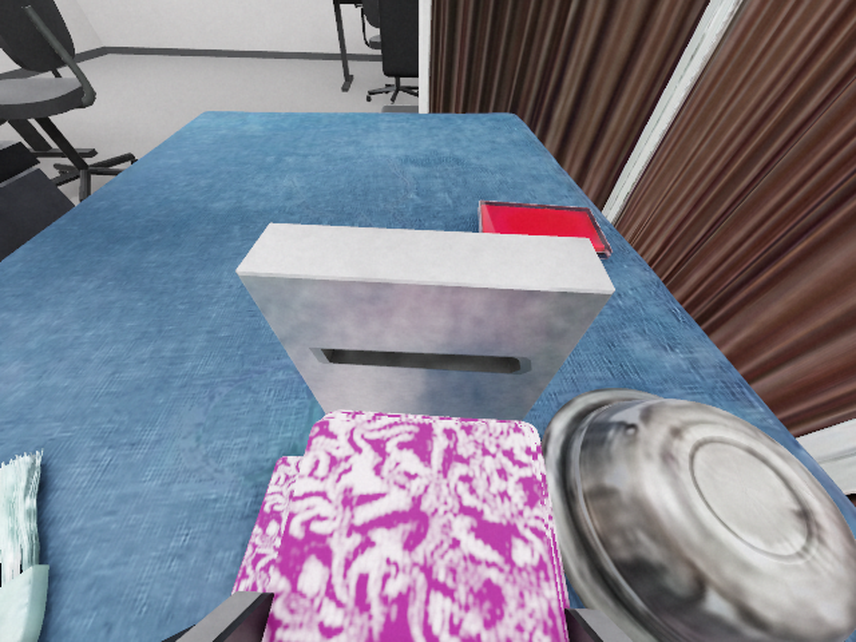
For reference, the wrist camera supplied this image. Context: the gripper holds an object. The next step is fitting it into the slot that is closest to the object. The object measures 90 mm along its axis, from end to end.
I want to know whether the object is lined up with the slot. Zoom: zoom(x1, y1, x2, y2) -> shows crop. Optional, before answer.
zoom(250, 212, 680, 642)
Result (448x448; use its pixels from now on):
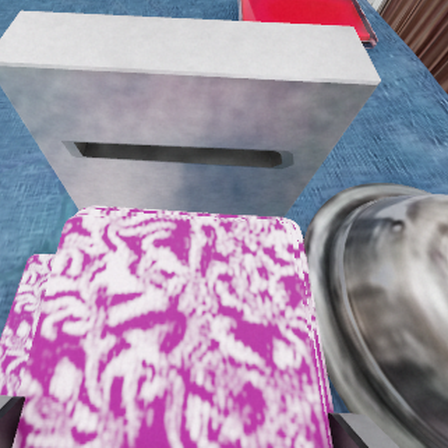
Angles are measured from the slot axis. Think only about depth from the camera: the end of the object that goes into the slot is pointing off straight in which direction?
Toward the camera
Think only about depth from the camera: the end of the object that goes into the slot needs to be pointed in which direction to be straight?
Away from the camera
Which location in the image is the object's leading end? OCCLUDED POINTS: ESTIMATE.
(187, 213)
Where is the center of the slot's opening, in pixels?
(179, 154)
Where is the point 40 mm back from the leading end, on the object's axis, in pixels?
(177, 421)
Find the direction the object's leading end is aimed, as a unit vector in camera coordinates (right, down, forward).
[0.05, -0.79, 0.61]
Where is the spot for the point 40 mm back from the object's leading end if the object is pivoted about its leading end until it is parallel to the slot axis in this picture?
(176, 423)
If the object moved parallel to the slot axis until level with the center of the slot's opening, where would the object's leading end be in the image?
(190, 154)
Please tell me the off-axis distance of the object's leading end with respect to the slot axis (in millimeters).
3.4 mm
